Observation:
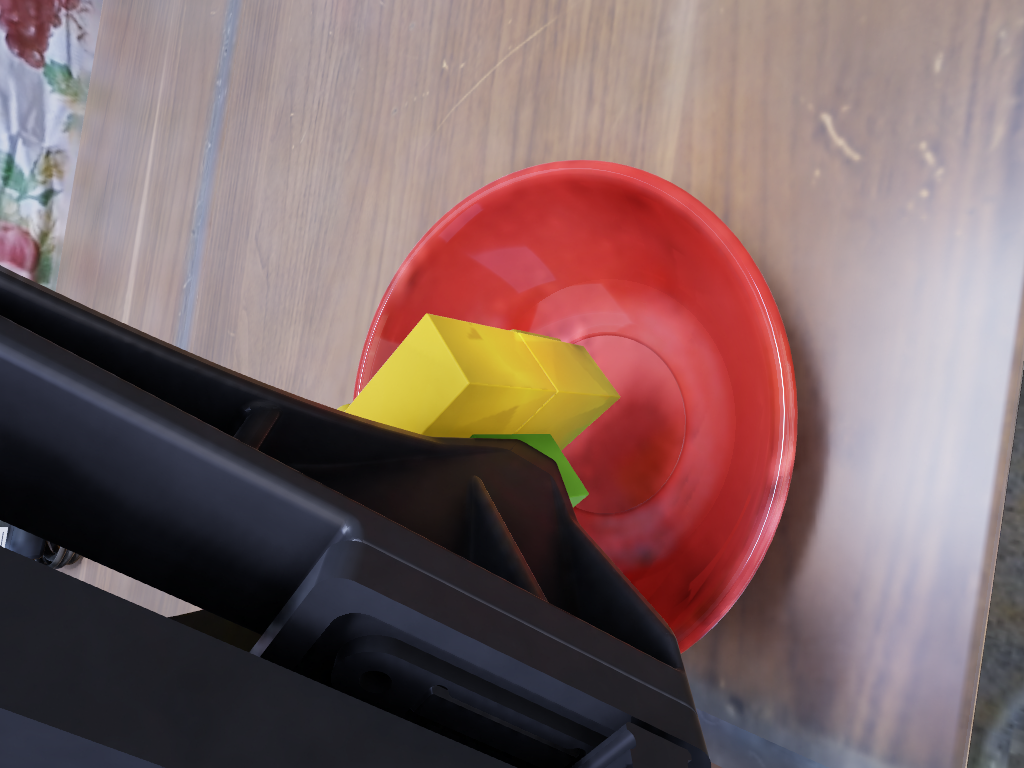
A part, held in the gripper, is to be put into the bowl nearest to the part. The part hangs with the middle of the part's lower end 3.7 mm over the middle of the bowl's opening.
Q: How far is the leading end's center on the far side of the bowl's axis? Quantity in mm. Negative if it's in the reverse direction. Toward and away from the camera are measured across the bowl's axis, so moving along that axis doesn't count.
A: -7.5
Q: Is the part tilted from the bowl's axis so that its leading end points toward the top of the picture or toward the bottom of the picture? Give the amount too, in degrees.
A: up, 2.6 degrees
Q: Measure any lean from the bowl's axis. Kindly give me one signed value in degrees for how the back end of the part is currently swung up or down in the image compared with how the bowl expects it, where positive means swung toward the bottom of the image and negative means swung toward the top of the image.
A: +2.6°
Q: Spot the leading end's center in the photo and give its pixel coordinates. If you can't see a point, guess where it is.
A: [528, 440]
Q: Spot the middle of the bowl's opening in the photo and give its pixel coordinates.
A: [517, 413]
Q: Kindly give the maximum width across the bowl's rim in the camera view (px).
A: 504 px
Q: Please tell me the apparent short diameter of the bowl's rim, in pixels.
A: 414 px
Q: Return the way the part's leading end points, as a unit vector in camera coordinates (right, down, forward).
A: [0.60, 0.06, 0.80]
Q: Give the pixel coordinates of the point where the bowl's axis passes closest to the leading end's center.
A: [510, 413]
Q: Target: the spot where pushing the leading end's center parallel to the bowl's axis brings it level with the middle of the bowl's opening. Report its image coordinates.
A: [535, 440]
